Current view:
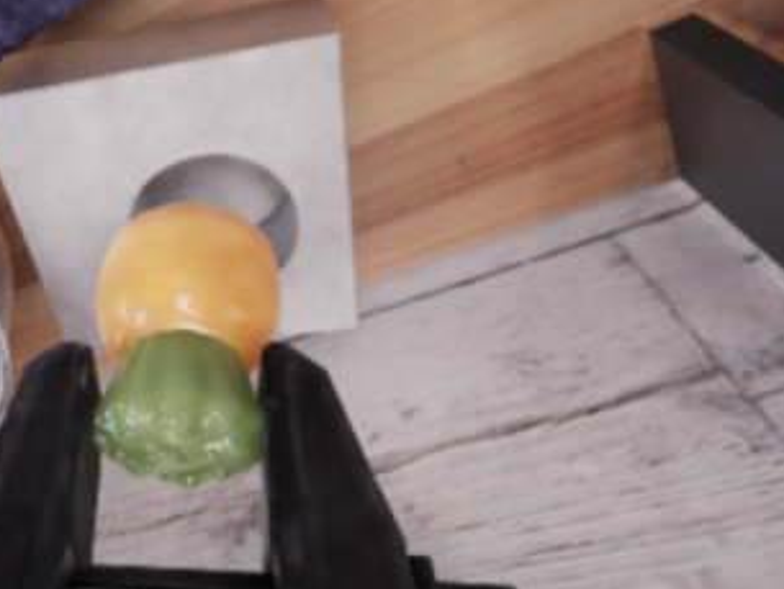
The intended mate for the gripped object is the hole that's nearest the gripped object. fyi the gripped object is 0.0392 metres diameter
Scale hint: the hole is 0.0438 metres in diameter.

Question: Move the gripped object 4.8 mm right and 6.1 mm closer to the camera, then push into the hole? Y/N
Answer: No. That move goes the wrong way. Tilt the gripped object's rear end 10° closer to the camera, pivoting on its leading end. Move the gripped object 4.8 mm right and 6.1 mm farther from the camera. Then slide it straight in.
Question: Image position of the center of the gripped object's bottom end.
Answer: (191, 258)
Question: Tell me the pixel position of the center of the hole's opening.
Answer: (212, 231)
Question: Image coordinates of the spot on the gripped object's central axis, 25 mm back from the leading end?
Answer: (186, 350)
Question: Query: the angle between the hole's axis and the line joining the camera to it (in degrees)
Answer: 34
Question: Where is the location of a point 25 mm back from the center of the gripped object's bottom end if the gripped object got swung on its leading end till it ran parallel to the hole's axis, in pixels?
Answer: (185, 335)
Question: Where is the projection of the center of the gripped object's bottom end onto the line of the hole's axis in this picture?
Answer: (211, 280)
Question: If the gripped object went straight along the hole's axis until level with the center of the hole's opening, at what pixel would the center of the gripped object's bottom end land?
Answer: (194, 210)
